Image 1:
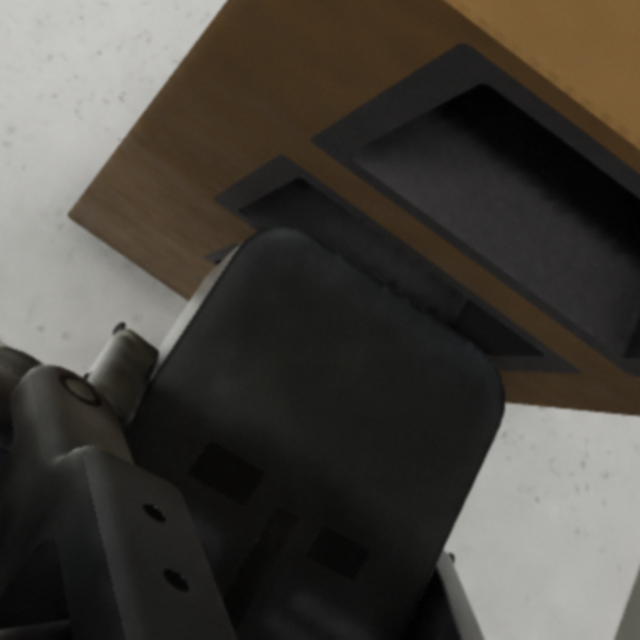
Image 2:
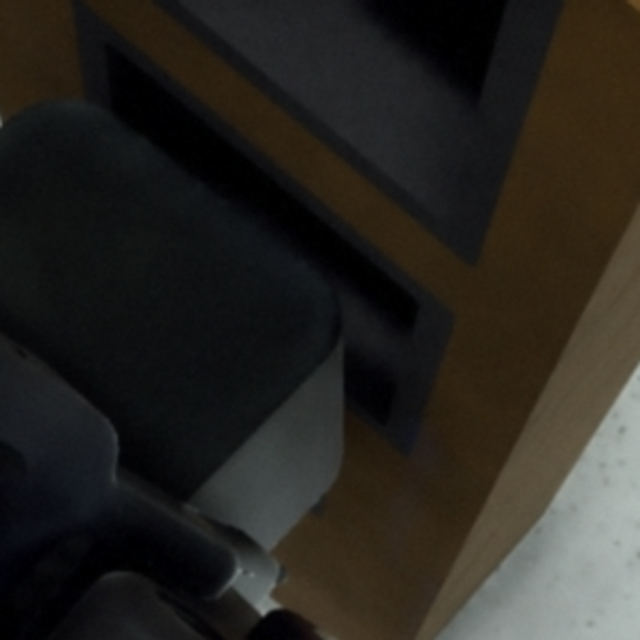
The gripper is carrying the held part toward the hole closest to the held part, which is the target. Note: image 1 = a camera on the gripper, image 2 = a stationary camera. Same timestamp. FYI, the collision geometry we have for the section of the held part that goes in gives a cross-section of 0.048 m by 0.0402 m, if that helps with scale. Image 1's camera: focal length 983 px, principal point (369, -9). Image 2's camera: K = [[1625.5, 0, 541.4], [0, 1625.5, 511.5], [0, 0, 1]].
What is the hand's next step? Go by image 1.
Twist the held part 5° clockwise, as seen from its rear end. Then slide it straight in.
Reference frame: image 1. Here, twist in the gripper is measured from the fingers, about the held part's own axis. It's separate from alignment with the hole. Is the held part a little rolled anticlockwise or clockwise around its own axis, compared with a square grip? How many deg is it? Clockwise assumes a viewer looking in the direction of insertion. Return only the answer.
Anticlockwise, 1°
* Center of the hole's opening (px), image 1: (378, 276)
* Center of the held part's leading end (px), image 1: (363, 302)
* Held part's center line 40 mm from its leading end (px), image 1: (232, 534)
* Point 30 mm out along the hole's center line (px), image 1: (285, 440)
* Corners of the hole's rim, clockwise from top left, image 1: (235, 209), (300, 176), (548, 356), (438, 355)
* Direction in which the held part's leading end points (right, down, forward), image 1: [0.50, -0.73, 0.47]
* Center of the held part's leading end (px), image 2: (229, 273)
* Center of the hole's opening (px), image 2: (257, 249)
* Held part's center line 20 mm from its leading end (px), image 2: (117, 379)
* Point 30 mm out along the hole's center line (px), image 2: (90, 409)
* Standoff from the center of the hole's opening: 5.1 mm
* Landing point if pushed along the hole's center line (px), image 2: (256, 247)
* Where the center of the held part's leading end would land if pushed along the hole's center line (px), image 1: (378, 276)
